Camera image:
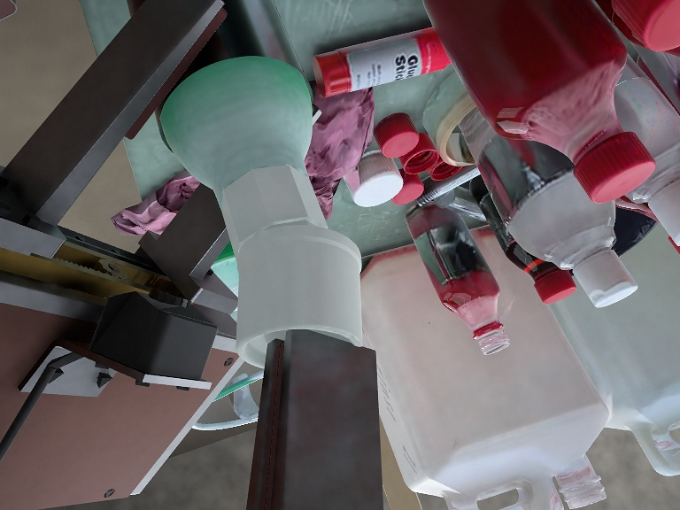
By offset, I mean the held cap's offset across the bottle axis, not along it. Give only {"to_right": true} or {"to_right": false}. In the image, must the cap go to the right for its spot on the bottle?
{"to_right": false}
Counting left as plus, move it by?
3.3 mm
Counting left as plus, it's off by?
-3.3 mm
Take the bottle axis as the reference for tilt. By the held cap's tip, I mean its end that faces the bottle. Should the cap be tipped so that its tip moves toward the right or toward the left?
Its tip should move toward the left.
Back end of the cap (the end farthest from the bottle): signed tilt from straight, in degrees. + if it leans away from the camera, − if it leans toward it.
-6°
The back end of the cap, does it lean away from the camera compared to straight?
No
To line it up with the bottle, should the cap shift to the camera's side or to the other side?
the other side
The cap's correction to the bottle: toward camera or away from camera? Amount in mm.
Away from camera, 3.7 mm.
